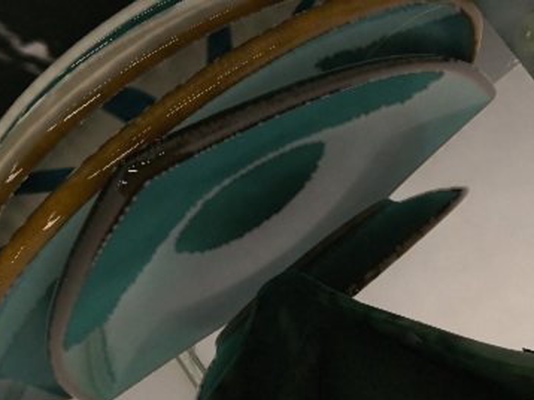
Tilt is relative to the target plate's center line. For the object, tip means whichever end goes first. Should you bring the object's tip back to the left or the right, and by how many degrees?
The right, 5°

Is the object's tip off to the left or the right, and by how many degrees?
The left, 5°

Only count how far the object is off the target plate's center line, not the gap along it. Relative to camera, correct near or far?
Near

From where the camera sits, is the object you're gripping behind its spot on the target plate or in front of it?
Behind

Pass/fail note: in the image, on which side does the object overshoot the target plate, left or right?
Left

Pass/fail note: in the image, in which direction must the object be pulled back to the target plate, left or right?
Right
